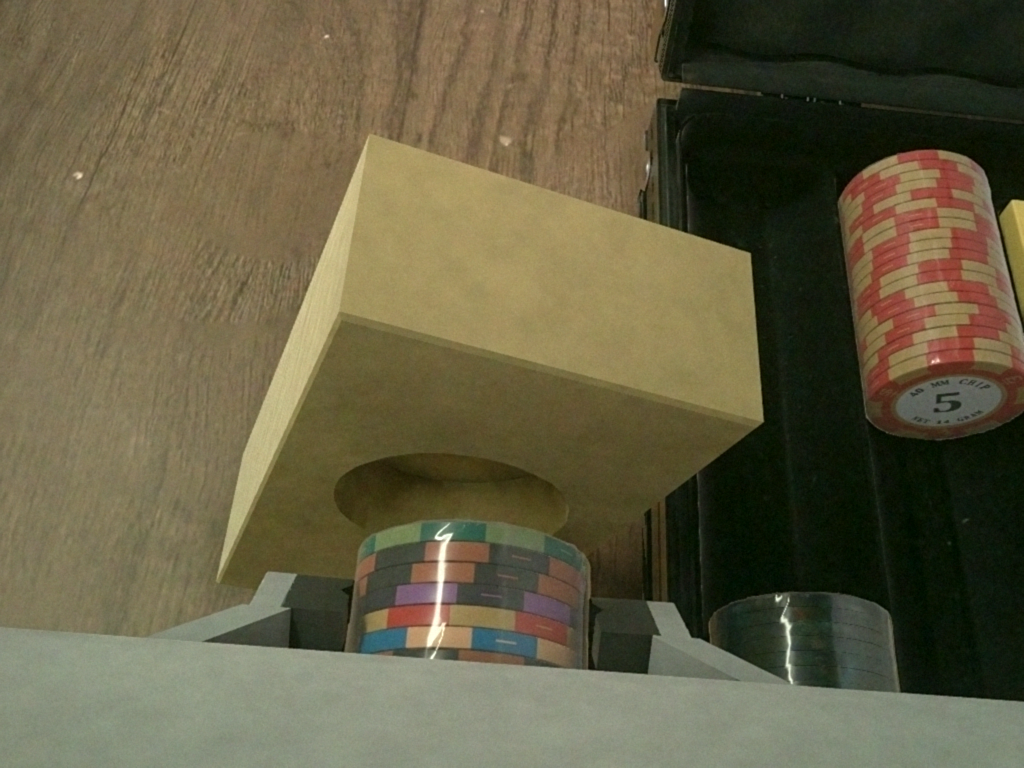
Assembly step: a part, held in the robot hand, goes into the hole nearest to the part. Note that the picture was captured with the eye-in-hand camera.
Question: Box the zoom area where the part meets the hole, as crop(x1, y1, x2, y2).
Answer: crop(160, 258, 670, 768)
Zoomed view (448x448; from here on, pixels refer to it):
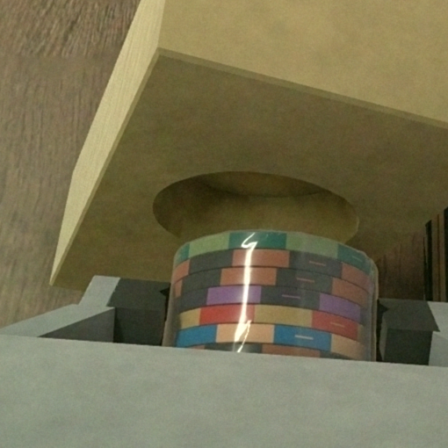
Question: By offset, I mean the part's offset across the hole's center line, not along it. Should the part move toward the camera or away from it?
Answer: toward
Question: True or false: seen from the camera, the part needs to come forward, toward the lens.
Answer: True
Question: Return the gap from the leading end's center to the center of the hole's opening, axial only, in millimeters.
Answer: 8.7
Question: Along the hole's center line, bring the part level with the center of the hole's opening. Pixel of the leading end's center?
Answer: (279, 224)
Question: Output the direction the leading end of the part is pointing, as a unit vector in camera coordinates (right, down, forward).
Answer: [0.06, -0.88, 0.48]
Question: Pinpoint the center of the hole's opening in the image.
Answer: (256, 219)
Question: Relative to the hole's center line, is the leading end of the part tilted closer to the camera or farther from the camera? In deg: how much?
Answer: 2° closer
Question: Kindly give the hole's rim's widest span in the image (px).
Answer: 207
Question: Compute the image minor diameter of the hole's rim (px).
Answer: 85
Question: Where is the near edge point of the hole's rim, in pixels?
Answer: (259, 172)
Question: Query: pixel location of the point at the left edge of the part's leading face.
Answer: (173, 256)
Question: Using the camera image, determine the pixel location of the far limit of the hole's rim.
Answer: (254, 257)
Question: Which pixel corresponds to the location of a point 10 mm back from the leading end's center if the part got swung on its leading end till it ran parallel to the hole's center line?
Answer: (272, 312)
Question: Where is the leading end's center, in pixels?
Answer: (276, 264)
